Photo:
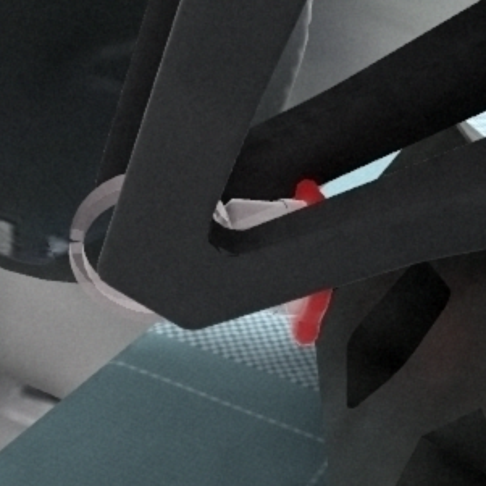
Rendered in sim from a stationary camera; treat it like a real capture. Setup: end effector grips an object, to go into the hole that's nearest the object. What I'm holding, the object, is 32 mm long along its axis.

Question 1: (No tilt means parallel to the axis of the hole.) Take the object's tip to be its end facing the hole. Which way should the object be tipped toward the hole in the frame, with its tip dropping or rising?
dropping
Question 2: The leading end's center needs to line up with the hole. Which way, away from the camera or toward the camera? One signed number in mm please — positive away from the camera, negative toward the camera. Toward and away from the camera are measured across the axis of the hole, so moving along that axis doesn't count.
-7.4
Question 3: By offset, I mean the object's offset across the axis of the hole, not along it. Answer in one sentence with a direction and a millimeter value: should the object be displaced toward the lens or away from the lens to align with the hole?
It should be displaced 7.4 mm toward the lens.
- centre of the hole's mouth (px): (392, 329)
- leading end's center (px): (320, 259)
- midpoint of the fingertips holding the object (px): (141, 254)
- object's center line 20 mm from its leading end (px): (172, 248)
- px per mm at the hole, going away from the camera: 2.7
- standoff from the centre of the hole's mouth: 12.4 mm
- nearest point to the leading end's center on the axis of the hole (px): (322, 284)
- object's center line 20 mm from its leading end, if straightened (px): (197, 178)
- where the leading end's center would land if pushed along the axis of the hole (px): (386, 303)
